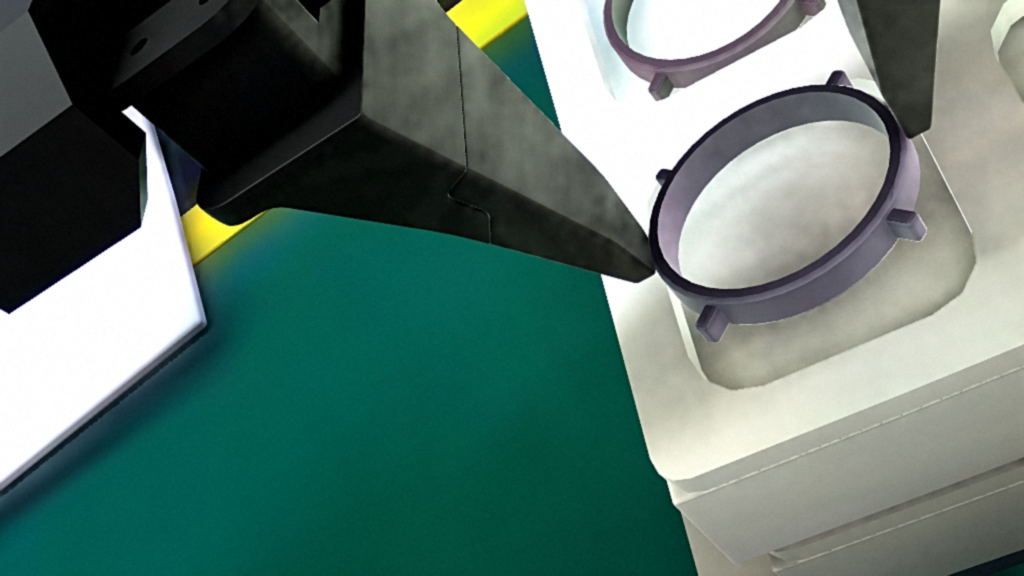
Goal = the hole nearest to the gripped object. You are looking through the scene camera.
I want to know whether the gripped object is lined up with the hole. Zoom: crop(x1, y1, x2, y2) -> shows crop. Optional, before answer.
crop(464, 0, 1024, 560)
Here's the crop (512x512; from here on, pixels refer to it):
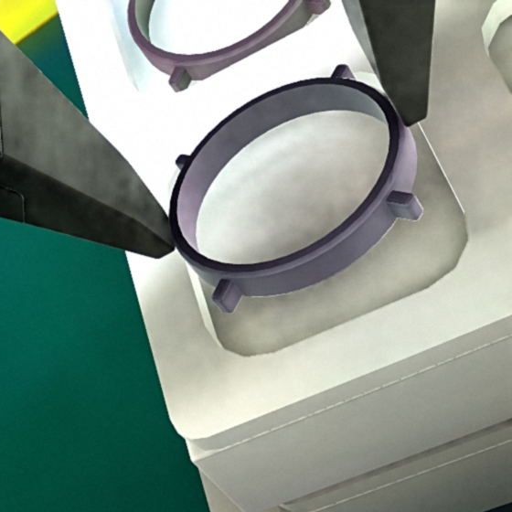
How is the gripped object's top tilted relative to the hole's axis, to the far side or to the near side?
Far side
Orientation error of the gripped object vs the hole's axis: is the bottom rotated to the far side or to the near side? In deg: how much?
Near side, 11°
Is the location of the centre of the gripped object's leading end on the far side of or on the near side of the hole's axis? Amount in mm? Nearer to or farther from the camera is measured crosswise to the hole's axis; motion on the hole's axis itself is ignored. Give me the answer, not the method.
Near side, 0.9 mm
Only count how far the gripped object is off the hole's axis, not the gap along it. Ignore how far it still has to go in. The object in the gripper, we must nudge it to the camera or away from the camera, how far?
Away from the camera, 0.9 mm.
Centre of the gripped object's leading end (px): (295, 195)
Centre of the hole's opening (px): (304, 208)
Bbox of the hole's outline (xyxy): [156, 52, 491, 377]
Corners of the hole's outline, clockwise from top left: (156, 167), (384, 52), (491, 262), (217, 377)
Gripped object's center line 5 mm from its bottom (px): (283, 179)
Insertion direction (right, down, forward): [0.50, 0.46, 0.73]
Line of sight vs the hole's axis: 36°
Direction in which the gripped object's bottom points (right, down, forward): [0.56, 0.58, 0.59]
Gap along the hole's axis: 6.0 mm
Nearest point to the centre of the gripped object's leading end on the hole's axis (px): (293, 192)
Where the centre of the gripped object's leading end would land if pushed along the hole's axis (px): (305, 211)
